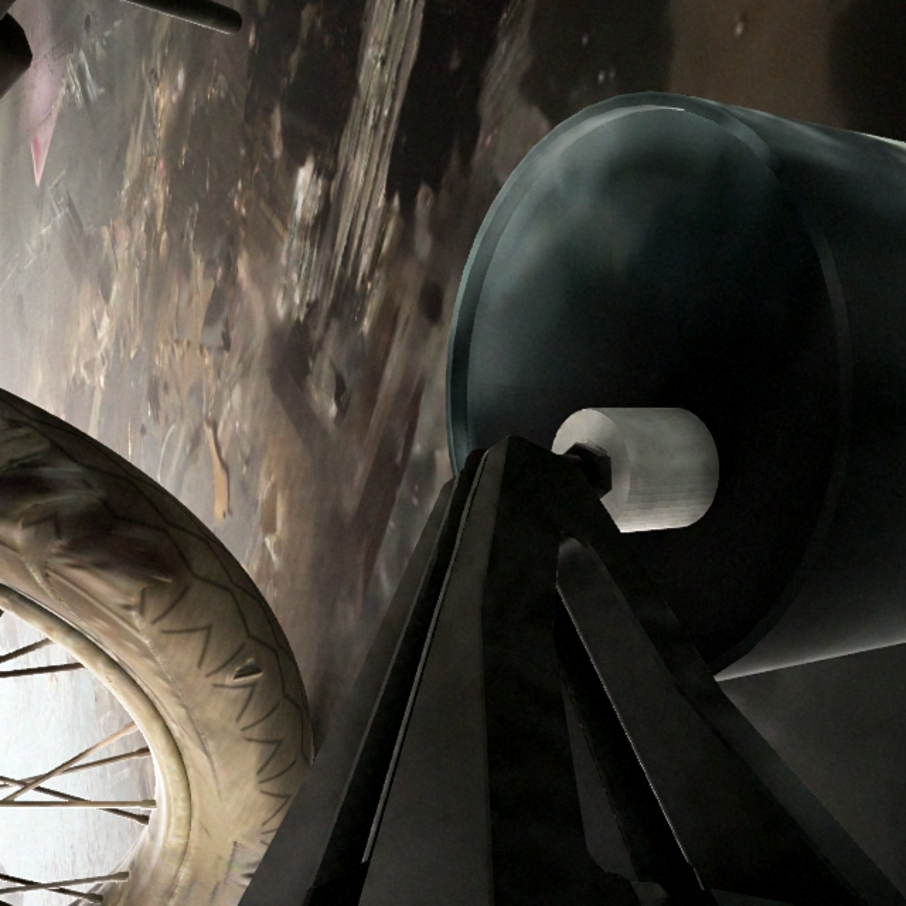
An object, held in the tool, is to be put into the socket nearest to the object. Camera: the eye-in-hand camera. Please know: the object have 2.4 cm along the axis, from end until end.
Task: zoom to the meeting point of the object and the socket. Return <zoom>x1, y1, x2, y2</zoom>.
<zoom>350, 250, 710, 610</zoom>
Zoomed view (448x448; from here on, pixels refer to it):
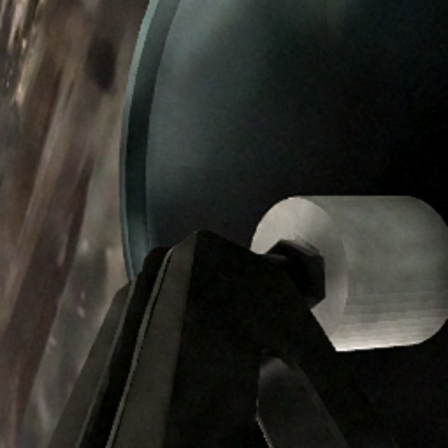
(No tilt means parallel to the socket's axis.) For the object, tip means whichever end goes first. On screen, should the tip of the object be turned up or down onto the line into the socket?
up
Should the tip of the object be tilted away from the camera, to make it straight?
No
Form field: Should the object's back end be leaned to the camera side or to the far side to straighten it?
The back end should be leaned 12° to the far side.
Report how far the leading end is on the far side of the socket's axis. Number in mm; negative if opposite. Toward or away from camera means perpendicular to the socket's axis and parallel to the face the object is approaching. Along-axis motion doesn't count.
-2.8
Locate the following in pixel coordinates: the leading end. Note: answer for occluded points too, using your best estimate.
(300, 279)
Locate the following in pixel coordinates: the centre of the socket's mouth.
(295, 275)
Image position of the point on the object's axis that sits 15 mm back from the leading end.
(214, 276)
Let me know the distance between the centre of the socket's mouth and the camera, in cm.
15.7 cm
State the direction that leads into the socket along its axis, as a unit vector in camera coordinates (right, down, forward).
[0.84, -0.03, 0.54]
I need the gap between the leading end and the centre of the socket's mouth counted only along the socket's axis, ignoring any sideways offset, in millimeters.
1.7
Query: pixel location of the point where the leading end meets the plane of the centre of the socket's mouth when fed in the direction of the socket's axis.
(311, 279)
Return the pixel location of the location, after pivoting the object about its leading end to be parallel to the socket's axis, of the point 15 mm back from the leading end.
(196, 285)
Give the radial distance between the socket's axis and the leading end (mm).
2.8
